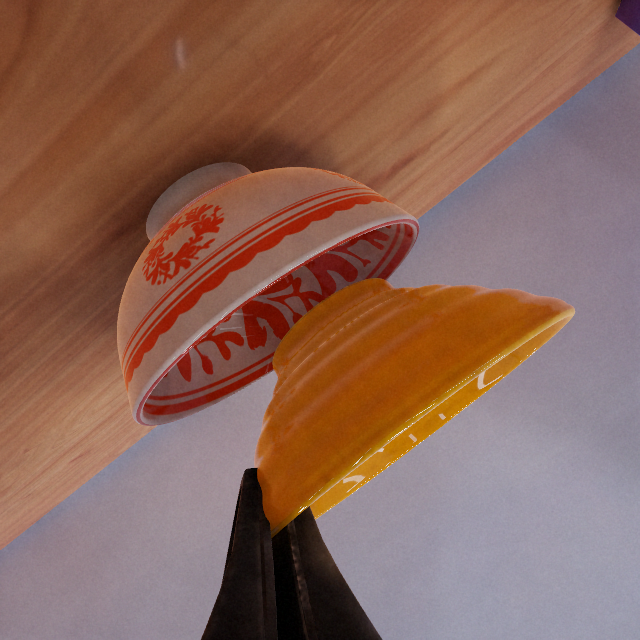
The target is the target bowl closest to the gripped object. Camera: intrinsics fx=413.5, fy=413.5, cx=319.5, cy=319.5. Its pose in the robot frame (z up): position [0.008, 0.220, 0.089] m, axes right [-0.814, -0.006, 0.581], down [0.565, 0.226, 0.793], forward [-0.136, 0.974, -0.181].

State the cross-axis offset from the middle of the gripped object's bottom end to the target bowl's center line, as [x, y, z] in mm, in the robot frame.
[15.0, -11.9, 0.0]

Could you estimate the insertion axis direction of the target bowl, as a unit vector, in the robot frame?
[0.00, 0.00, -1.00]

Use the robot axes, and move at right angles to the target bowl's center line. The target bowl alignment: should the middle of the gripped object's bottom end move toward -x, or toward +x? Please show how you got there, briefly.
Move to the right ≈ -13.6 mm, along [-0.99, -0.11, 0.00]
Move further from the camera ≈ -13.5 mm, along [-0.11, 0.99, 0.00]
x: -13.6 × -0.99 + -13.5 × -0.11 = 14.9 mm
Final answer: +x

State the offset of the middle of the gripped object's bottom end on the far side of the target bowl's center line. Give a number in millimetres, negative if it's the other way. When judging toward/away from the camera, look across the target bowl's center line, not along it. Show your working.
Leading end at (333, 329), target bowl at (290, 331)
Gap along the axis ≈ 6.7 mm
Pushed straight in, it lands at (323, 315)
Its miss has a component of 6.9 px further from the camera
Scale that way ≈ 0.51 px/mm
Offset = 6.9 / 0.51 = 13.5 mm
Final answer: 13.5

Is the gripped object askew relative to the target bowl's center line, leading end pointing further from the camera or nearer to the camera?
Further

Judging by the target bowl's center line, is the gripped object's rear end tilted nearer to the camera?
Yes

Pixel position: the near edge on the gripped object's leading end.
(318, 303)

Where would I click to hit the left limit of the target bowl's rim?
(164, 422)

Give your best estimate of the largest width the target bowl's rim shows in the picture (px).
327

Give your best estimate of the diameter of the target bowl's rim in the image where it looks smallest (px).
70

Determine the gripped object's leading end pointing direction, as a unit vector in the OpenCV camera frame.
[-0.56, -0.74, 0.39]

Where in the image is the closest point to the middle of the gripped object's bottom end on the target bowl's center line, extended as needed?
(300, 346)
